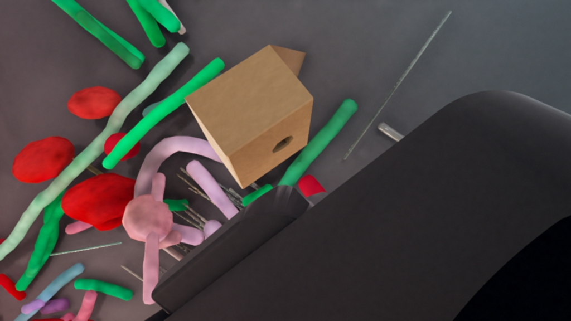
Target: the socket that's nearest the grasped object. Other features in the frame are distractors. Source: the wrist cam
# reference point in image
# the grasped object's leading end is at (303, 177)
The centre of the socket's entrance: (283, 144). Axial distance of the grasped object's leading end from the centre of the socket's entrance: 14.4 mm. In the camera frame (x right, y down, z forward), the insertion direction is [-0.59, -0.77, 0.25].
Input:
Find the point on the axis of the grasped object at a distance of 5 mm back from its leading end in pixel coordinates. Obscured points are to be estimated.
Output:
(311, 190)
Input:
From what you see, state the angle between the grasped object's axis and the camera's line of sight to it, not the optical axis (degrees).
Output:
74
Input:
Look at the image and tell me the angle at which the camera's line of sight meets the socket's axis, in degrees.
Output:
74
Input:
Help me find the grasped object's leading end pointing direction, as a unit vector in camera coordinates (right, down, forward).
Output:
[-0.54, -0.77, 0.34]
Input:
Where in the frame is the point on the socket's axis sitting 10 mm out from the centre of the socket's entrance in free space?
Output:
(300, 166)
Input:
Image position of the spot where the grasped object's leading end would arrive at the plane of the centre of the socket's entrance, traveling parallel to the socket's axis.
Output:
(277, 144)
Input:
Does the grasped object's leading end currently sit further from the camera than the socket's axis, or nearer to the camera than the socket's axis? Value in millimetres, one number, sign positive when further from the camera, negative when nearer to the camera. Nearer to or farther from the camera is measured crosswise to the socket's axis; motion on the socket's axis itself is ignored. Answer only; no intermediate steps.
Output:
-4.5
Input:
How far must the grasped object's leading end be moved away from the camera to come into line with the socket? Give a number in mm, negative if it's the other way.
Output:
4.5
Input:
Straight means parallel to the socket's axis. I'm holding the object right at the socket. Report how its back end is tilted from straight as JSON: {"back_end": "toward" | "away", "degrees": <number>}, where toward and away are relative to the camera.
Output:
{"back_end": "toward", "degrees": 6}
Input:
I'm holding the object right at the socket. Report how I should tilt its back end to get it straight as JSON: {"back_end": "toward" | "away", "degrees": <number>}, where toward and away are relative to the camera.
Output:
{"back_end": "away", "degrees": 6}
